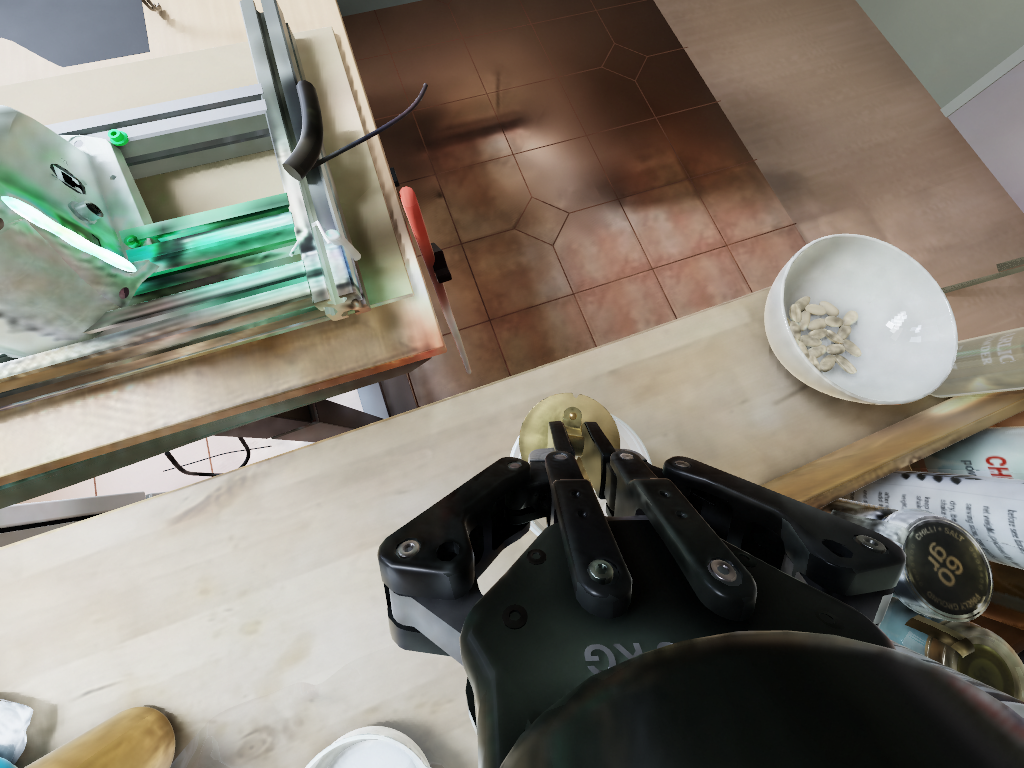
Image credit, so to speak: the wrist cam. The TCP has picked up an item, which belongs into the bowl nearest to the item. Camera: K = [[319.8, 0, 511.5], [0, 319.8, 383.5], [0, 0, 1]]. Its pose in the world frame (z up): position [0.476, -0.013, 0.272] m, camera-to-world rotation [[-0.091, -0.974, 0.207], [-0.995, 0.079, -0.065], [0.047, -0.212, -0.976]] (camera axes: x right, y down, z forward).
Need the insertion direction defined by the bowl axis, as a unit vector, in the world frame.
[0.00, 0.00, -1.00]
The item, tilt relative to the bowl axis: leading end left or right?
right
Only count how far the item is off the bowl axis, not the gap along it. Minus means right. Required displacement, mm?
-12 mm
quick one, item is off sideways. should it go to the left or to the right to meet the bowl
to the right
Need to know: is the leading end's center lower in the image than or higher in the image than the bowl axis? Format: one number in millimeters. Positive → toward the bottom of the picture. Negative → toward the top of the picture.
-21
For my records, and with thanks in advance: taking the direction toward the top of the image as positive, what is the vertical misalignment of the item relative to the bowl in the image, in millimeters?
+21 mm
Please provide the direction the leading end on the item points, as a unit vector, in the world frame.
[0.10, -0.16, -0.98]
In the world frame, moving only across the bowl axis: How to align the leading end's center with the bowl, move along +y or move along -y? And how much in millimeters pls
-y, 10 mm
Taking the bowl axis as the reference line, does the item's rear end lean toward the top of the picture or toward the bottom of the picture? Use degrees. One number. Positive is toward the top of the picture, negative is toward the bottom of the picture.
-7
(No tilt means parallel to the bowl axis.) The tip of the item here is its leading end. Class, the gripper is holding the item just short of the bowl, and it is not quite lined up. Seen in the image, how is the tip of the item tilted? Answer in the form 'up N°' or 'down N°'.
up 7°
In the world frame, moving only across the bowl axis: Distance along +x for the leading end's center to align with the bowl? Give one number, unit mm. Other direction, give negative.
-22
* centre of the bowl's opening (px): [585, 476]
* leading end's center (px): [568, 442]
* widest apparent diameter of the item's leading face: 102 px
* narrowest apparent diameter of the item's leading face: 98 px
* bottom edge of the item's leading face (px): [570, 493]
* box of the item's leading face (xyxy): [519, 392, 619, 492]
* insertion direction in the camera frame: [-0.05, 0.21, 0.98]
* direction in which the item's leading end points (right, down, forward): [0.10, 0.10, 0.99]
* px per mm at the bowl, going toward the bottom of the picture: 1.7
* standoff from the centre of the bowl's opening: 10 mm
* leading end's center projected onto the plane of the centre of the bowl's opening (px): [565, 442]
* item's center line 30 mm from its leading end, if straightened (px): [581, 440]
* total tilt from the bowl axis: 11°
